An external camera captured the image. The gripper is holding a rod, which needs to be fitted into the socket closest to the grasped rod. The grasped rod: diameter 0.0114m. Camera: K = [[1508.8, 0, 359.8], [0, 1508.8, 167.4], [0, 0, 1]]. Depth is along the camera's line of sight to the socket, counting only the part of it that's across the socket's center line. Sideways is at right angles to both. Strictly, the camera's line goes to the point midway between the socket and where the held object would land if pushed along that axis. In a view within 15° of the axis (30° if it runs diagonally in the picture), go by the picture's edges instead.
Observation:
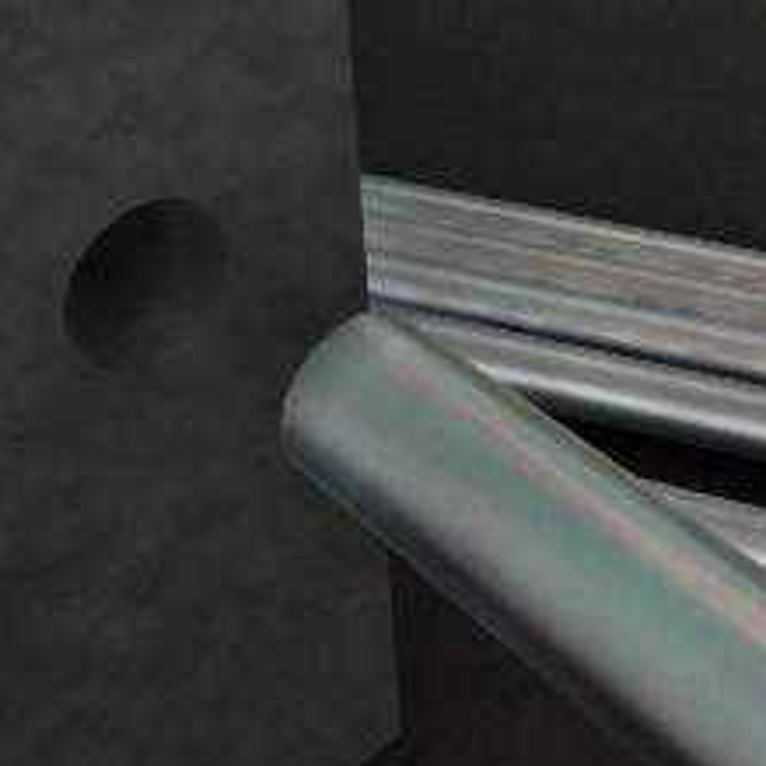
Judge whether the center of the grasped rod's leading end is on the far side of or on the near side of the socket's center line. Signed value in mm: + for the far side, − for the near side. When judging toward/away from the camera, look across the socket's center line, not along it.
3
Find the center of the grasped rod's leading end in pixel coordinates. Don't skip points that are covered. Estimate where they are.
(352, 390)
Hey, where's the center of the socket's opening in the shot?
(148, 284)
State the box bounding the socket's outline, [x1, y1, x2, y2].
[64, 198, 227, 367]
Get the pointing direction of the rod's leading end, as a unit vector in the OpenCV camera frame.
[-0.64, -0.39, 0.66]
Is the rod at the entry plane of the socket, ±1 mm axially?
No
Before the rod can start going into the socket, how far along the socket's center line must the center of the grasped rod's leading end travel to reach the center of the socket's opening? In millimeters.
17 mm
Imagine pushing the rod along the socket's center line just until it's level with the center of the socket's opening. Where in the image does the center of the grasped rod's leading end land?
(198, 266)
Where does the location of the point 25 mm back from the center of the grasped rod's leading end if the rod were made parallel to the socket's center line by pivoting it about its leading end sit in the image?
(658, 636)
